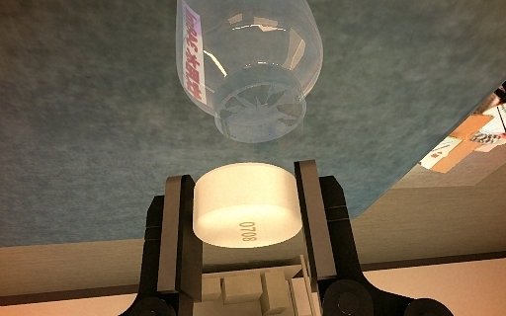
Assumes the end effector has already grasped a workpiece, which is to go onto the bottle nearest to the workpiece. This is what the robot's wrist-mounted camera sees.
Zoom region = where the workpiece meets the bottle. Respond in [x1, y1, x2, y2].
[160, 80, 360, 280]
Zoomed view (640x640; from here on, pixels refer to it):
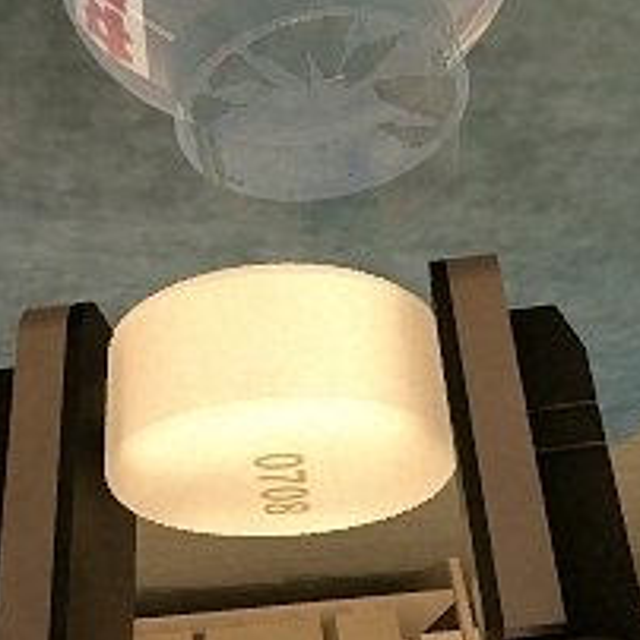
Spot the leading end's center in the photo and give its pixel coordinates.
[275, 341]
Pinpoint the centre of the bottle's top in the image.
[334, 167]
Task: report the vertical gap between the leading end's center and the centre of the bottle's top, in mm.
16.3 mm
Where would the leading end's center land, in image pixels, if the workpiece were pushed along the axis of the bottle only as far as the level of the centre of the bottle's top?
[257, 219]
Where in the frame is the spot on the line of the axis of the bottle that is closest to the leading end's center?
[359, 292]
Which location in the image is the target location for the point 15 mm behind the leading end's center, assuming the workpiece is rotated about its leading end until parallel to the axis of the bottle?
[294, 469]
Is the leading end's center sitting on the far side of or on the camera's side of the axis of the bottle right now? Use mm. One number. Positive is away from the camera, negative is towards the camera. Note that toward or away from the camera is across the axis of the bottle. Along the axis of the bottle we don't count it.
7.5
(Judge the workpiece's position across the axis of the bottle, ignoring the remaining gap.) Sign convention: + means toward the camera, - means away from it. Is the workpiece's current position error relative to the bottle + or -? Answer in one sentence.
The error is -.
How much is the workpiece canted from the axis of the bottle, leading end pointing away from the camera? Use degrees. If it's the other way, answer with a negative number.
-1
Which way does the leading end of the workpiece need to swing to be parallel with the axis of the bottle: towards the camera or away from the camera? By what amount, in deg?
away, 1 degree
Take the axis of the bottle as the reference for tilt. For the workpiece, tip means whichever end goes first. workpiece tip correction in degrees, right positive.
-5
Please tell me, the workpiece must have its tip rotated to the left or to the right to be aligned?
To the left.
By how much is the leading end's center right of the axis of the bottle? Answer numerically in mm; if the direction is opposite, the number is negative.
-9.7
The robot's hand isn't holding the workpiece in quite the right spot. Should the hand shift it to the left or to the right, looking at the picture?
It should shift it to the right.
